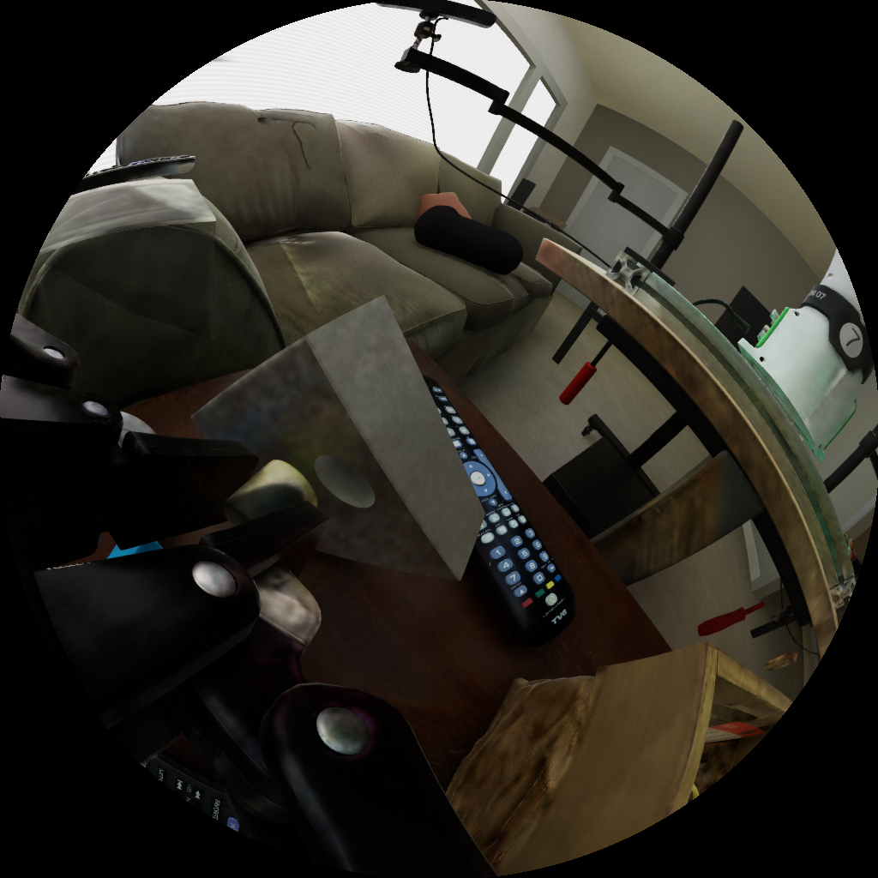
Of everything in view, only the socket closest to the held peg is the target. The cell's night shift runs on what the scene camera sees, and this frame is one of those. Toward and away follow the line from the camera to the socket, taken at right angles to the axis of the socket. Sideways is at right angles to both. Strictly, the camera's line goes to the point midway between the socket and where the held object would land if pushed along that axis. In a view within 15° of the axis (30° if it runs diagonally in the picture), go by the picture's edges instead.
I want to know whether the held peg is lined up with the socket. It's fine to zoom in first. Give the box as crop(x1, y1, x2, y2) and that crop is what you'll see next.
crop(220, 370, 410, 560)
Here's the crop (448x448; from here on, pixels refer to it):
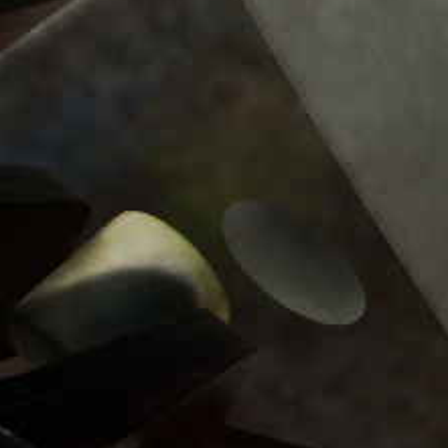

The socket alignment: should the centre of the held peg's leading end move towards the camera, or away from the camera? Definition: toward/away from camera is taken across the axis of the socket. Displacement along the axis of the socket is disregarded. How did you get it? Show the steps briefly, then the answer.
Leading end at [174, 271], socket at [290, 266]
Gap along the axis ≈ 6.6 mm
Pushed straight in, it lands at [207, 234]
Its miss has a component of 31.4 px away from the camera
Scale that way ≈ 3.79 px/mm
Offset = 31.4 / 3.79 = 8.3 mm
Answer: towards

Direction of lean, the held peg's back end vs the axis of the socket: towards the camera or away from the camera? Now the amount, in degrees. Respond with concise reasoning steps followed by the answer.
If it were straight, the held peg would be seen about 69° from end-on
It's seen about 64° from end-on
Its back end leans 69 - 64 = 5° towards the camera, so its leading end points away from the camera
Answer: 5° towards

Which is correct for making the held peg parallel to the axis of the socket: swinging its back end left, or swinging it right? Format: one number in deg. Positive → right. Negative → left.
4

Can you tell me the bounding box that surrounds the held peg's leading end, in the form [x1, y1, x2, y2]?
[118, 205, 235, 331]

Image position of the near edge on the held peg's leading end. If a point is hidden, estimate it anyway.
[195, 239]

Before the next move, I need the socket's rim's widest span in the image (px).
172

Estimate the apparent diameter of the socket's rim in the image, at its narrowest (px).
80

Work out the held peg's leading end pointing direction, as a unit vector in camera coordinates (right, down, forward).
[0.36, -0.52, 0.78]

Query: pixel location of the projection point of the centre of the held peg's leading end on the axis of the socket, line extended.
[258, 308]

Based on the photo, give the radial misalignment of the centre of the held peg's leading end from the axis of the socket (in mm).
12.9
